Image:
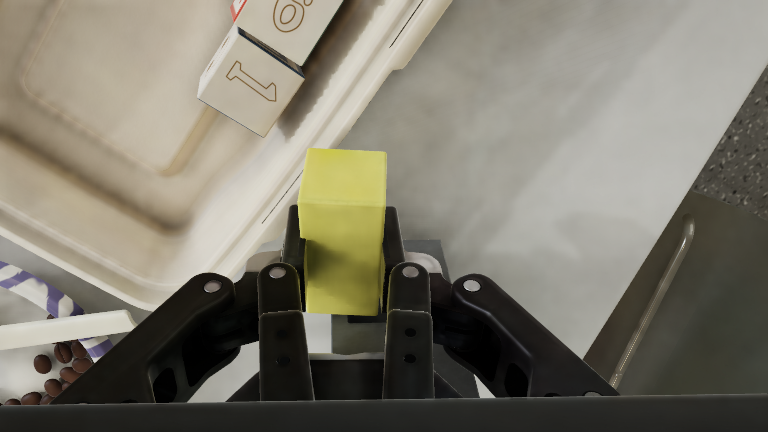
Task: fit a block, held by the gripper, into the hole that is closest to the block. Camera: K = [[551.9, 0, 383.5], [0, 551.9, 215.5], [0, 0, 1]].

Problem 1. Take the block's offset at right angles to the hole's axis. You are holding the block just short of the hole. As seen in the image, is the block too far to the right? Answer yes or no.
No
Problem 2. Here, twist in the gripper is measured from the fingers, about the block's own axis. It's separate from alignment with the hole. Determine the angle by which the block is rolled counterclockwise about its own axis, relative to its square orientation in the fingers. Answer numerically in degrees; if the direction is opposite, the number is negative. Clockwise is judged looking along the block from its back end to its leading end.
-5
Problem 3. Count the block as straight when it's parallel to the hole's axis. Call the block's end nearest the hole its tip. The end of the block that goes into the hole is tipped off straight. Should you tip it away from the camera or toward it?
toward
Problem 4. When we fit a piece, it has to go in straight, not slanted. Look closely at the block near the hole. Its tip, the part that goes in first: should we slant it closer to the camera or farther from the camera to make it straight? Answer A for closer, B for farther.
A
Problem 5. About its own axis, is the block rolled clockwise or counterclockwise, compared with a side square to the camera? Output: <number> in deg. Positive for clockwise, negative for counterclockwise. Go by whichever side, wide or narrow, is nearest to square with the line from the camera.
4
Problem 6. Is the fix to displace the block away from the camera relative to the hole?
No
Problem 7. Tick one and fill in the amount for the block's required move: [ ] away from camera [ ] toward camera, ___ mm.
Toward camera, 1 mm
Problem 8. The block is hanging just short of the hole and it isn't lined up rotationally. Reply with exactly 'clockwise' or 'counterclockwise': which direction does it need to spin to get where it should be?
counterclockwise
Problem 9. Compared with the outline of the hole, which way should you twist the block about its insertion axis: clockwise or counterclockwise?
Twist it counterclockwise.
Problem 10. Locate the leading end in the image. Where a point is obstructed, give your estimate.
(344, 287)
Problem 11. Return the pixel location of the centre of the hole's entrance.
(382, 295)
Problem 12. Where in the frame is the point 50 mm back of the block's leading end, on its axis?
(344, 197)
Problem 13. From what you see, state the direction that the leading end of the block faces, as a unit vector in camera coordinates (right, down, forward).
[-0.05, 0.71, 0.70]
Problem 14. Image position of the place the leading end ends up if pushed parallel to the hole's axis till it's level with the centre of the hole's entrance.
(344, 291)
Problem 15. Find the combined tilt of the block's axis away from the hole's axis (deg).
7°
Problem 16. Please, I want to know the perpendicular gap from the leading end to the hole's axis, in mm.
16 mm
